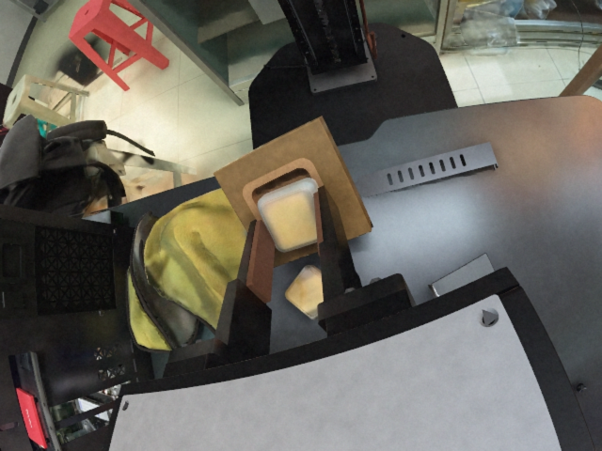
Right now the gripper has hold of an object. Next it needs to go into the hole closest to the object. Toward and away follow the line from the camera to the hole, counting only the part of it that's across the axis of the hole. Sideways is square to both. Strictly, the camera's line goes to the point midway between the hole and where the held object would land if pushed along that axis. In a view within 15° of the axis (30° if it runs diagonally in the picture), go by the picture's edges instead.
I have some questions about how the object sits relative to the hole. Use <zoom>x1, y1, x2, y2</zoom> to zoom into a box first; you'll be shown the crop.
<zoom>220, 140, 380, 300</zoom>
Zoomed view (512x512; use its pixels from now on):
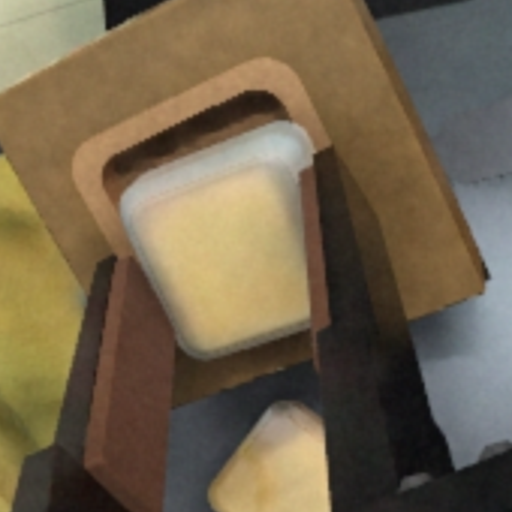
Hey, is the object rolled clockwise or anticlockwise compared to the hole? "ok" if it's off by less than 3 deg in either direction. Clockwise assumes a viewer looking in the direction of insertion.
Clockwise
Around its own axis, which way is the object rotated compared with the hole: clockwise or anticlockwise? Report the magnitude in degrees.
Clockwise, 4 deg
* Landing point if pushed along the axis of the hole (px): [252, 222]
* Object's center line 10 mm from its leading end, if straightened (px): [238, 256]
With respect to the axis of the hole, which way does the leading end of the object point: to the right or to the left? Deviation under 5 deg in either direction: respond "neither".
neither
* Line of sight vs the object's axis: 21 deg
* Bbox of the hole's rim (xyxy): [90, 79, 363, 333]
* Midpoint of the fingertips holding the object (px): [235, 243]
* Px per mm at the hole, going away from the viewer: 5.1
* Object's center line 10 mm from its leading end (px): [237, 252]
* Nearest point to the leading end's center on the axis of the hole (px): [220, 225]
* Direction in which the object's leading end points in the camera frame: [0.16, -0.35, 0.92]
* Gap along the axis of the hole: 5.4 mm
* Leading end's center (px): [247, 233]
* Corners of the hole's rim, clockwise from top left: [90, 165], [270, 79], [363, 264], [186, 333]
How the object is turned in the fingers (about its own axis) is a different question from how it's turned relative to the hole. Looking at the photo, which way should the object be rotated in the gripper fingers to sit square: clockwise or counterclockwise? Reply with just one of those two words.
counterclockwise
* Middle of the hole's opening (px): [225, 214]
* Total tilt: 4 deg
